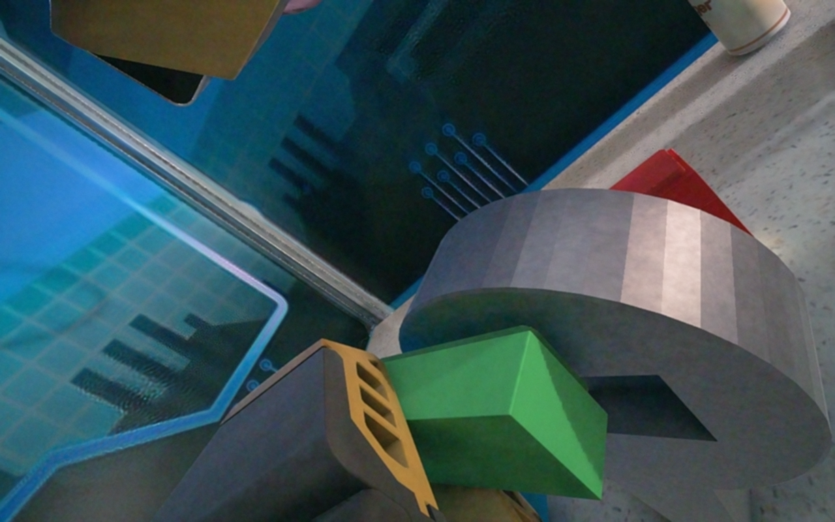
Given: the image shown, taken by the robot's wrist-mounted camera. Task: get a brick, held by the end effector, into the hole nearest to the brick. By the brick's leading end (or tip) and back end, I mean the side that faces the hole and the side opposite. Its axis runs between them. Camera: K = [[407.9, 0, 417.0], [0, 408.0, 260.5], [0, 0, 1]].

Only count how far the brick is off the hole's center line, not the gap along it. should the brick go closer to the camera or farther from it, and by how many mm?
farther from the camera, 16 mm

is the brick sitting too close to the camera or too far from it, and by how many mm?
too close to the camera, 16 mm

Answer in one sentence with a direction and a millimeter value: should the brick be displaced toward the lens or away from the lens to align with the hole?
It should be displaced 16 mm away from the lens.

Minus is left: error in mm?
-29 mm

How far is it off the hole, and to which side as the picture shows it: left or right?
29 mm to the left

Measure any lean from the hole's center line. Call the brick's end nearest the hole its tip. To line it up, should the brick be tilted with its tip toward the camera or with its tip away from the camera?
Tilt it 6° with its tip toward the camera.
